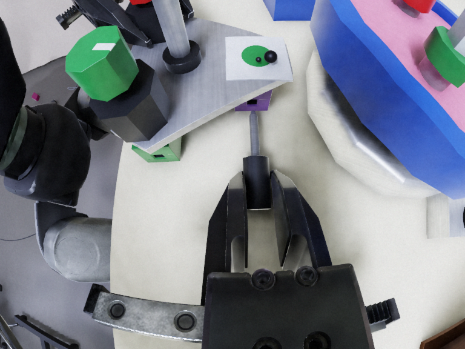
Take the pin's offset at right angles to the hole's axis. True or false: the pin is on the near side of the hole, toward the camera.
True
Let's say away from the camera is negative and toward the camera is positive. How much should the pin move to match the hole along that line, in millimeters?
-4.0 mm
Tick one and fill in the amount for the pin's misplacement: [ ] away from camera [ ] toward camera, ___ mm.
Toward camera, 4.0 mm
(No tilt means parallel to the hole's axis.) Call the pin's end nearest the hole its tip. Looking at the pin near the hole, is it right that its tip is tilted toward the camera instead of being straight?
Yes
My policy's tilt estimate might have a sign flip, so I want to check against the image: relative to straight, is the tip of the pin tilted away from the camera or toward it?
The tip is tilted toward the camera.
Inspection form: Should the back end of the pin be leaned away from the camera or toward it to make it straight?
The back end should be leaned 4° toward the camera.
